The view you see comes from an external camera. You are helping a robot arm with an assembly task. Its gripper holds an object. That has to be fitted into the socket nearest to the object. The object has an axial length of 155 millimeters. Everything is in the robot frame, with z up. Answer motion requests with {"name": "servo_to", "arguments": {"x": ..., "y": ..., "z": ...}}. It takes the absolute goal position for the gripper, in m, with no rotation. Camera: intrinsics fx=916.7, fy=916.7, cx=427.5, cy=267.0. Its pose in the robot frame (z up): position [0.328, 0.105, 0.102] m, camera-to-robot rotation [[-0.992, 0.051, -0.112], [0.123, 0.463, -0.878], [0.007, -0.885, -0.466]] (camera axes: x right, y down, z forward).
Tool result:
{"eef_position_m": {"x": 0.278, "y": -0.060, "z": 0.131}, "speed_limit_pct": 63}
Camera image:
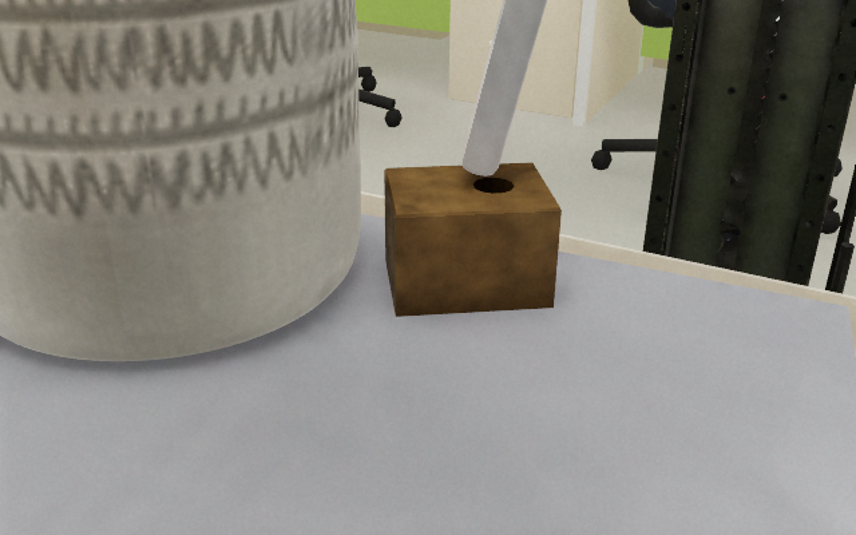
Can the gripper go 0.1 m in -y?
{"name": "servo_to", "arguments": {"x": 0.278, "y": -0.160, "z": 0.131}}
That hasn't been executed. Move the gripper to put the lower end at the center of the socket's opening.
{"name": "servo_to", "arguments": {"x": 0.275, "y": -0.059, "z": 0.128}}
